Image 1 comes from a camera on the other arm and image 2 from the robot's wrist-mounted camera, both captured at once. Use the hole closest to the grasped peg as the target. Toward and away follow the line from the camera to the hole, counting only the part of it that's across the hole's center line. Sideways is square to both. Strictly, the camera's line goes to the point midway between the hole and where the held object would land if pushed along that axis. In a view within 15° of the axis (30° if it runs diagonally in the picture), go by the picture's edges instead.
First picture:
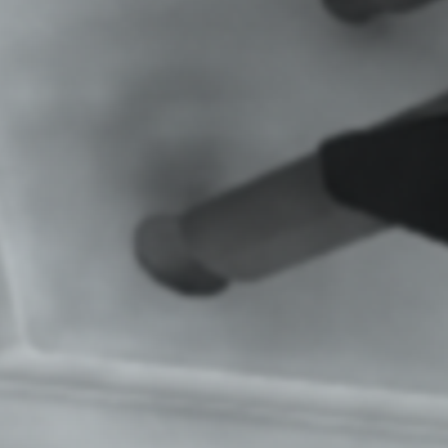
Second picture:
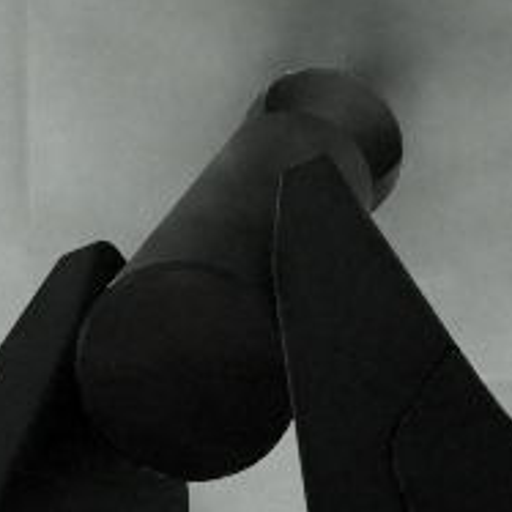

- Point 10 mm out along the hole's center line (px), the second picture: (306, 174)
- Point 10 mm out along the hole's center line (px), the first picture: (236, 232)
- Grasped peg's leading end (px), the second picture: (292, 189)

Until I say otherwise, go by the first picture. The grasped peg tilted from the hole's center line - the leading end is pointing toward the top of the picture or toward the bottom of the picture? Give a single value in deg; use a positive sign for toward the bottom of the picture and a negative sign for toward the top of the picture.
0.9

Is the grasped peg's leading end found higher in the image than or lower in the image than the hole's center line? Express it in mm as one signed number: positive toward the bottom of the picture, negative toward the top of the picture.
1

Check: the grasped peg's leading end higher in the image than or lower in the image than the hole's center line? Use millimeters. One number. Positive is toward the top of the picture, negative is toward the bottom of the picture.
-1
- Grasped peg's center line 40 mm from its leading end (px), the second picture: (211, 329)
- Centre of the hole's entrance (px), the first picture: (183, 254)
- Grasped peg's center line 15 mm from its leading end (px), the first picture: (311, 206)

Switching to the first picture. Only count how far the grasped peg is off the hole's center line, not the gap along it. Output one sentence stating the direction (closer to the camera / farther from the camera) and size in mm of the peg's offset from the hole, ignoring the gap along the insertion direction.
The peg is 2 mm closer to the camera.
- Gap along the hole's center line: 9 mm
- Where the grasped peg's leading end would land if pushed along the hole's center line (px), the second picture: (306, 164)
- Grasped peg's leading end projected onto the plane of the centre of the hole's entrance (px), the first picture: (177, 262)

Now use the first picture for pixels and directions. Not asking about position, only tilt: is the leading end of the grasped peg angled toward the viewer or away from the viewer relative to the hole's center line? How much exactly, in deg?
Toward, 1.1 deg

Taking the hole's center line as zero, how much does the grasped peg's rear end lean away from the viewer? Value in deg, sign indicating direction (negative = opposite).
1.1
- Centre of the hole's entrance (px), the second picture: (320, 148)
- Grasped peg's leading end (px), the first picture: (226, 243)
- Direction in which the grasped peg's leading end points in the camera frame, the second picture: [0.14, -0.13, 0.98]
